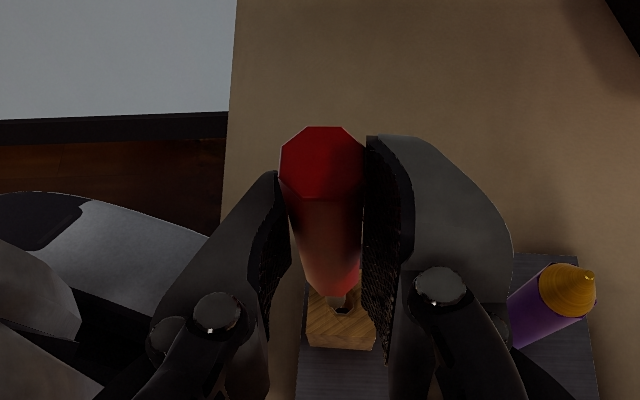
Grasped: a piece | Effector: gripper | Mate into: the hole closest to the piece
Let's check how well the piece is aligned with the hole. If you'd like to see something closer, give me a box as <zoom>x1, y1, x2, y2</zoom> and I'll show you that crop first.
<zoom>290, 240, 390, 340</zoom>
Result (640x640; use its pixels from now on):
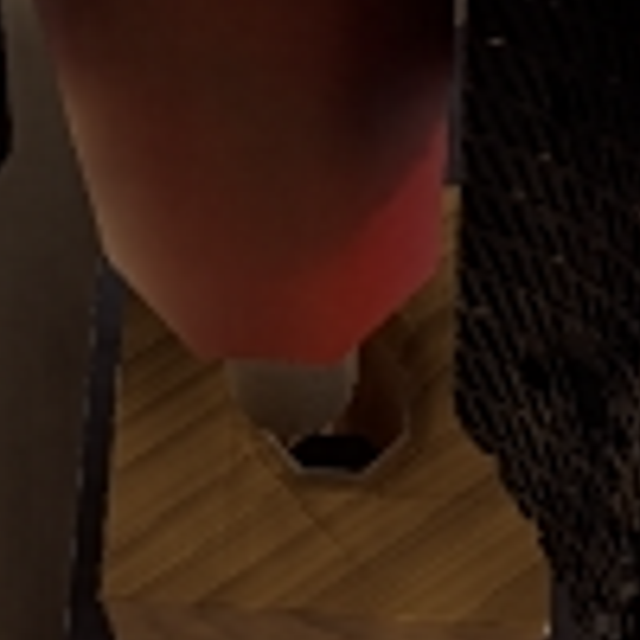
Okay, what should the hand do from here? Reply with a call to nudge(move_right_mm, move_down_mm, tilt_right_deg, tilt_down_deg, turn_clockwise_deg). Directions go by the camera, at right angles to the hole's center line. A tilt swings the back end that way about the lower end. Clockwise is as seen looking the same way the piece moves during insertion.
nudge(2.9, -0.4, 1, -1, 0)
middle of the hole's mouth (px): [335, 390]
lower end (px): [292, 376]
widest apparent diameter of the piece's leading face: 127 px
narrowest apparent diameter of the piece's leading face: 125 px
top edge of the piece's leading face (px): [291, 313]
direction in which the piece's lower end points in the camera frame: [0.05, 0.42, 0.91]
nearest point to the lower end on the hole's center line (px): [336, 369]
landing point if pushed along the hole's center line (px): [292, 396]
